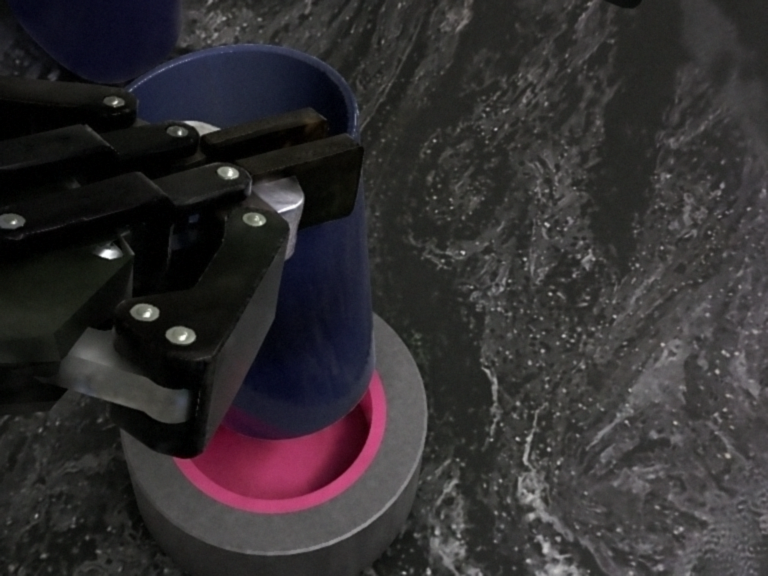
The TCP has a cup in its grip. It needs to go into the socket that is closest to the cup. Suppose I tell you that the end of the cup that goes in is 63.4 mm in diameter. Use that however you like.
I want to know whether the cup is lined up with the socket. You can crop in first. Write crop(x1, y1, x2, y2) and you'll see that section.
crop(70, 216, 430, 576)
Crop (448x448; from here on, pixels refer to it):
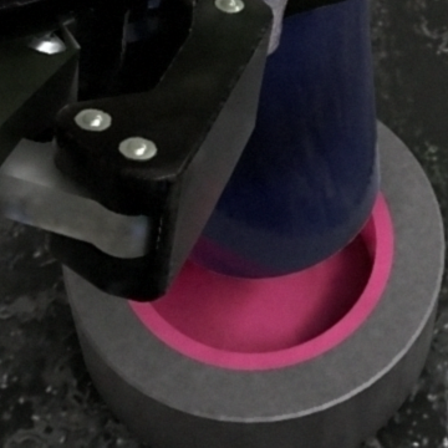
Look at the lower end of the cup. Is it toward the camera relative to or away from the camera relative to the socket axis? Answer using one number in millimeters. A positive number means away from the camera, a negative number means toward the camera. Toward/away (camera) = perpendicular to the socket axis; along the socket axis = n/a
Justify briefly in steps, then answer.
Lower end at [270, 191], socket at [254, 240]
Gap along the axis ≈ 9.9 mm
Pushed straight in, it lands at [270, 209]
Its miss has a component of 30.4 px away from the camera
Scale that way ≈ 3.26 px/mm
Offset = 30.4 / 3.26 = 9.3 mm
Final answer: 9.3
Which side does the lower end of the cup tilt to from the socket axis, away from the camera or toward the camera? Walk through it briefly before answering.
Lower end at [270, 191]
20 mm back along its center line: [257, 143]
If it were straight, that would be at [269, 154]
The difference has a component of 12.3 px away from the camera
At about 3.33 px/mm, that's 12.3 / 3.33 = 3.7 mm
Its top leans asin(3.7 / 20) = 11° that way, so its lower end points toward the camera
Final answer: toward
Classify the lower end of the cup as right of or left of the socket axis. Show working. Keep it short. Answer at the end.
Lower end at [270, 191], socket at [254, 240]
Gap along the axis ≈ 9.9 mm
Pushed straight in, it lands at [270, 209]
Its miss has a component of 17.1 px right
Scale that way ≈ 3.69 px/mm
Offset = 17.1 / 3.69 = 4.6 mm
Final answer: right
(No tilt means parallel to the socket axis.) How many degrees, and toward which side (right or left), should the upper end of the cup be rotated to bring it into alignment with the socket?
9° to the right
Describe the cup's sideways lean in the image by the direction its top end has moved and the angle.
Left, 9°
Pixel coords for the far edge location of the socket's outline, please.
[252, 135]
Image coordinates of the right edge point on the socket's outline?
[376, 235]
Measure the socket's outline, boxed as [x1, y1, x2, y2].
[132, 136, 375, 352]
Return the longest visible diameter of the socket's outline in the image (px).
245 px
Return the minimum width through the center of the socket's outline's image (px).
217 px
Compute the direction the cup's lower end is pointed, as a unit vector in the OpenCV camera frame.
[0.12, 0.67, 0.73]
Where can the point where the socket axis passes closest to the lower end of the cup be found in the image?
[254, 223]
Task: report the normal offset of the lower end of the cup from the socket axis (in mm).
10.4 mm
